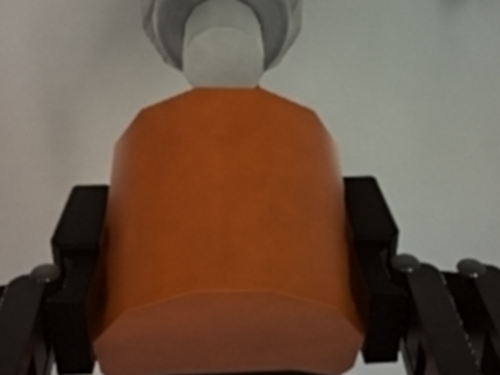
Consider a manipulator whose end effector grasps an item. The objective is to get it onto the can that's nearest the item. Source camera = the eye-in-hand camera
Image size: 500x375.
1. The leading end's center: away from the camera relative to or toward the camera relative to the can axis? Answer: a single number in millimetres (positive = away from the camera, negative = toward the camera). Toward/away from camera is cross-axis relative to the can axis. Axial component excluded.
7
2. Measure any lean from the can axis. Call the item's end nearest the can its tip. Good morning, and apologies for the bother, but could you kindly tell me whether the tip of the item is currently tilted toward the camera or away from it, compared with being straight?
Toward
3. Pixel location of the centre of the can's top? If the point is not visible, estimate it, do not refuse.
x=223, y=65
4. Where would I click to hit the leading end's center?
x=227, y=162
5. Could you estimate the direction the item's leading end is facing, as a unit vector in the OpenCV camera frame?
[-0.05, -0.76, 0.64]
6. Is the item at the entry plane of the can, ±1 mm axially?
no
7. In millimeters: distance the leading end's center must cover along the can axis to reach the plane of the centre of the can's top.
30 mm
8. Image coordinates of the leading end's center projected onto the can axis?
x=224, y=132
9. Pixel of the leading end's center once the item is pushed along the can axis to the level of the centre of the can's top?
x=225, y=92
